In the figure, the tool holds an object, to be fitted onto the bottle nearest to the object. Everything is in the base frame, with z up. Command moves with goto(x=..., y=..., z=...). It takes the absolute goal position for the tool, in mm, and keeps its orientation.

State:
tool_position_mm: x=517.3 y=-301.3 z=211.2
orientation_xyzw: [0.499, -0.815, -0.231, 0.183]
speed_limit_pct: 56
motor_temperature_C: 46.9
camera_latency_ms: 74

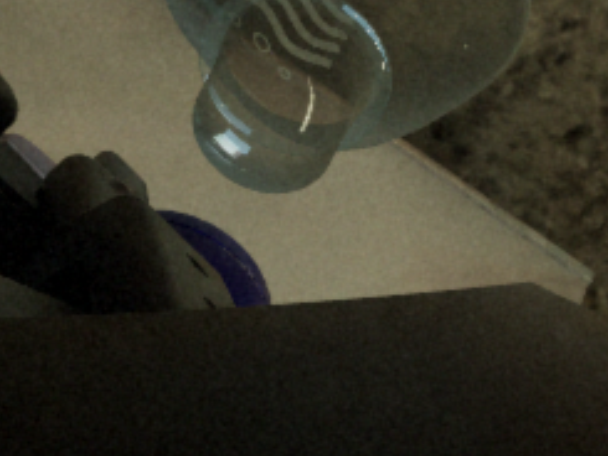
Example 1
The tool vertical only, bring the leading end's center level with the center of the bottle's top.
goto(x=517.3, y=-301.3, z=174.1)
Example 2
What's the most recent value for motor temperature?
46.9 C
